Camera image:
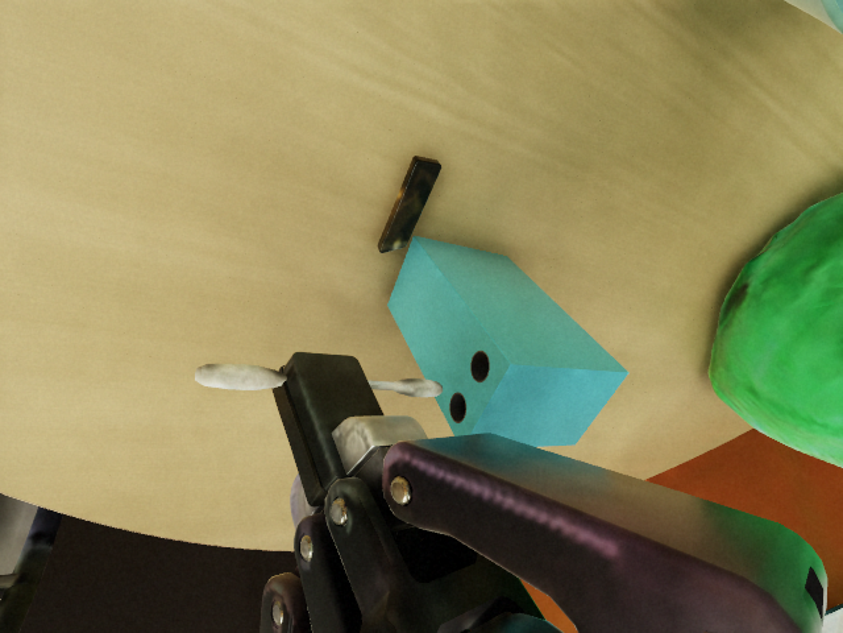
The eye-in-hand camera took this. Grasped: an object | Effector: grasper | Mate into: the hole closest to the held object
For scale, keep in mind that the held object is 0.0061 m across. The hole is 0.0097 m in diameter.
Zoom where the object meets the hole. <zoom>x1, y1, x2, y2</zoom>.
<zoom>340, 320, 510, 490</zoom>
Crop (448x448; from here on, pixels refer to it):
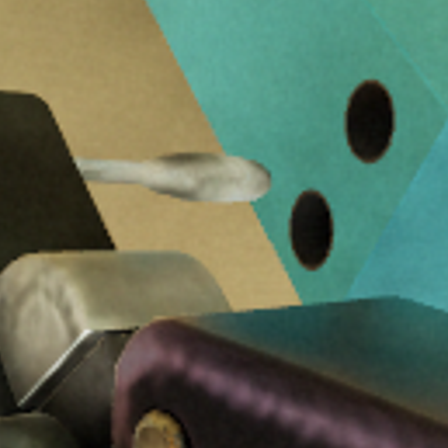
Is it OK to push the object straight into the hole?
No. Tilt the object's tail end 15° further from the camera, pivoting on its leading end. Shift the object 6.3 mm toward the bottom of the picture and 1.7 mm nearer to the camera. Then slide it straight in.
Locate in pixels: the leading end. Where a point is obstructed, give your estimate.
(266, 181)
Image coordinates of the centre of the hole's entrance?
(310, 229)
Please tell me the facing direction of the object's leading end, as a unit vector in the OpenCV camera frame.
[0.72, 0.16, 0.68]
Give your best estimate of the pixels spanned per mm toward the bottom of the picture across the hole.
7.6
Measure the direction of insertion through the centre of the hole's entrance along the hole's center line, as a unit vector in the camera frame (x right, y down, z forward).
[0.87, 0.11, 0.48]
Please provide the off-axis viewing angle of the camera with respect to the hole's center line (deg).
56
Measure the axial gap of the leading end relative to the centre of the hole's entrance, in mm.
6.2
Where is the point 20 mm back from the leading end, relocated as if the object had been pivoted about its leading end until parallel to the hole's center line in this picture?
(131, 176)
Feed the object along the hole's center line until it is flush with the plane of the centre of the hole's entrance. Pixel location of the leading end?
(304, 182)
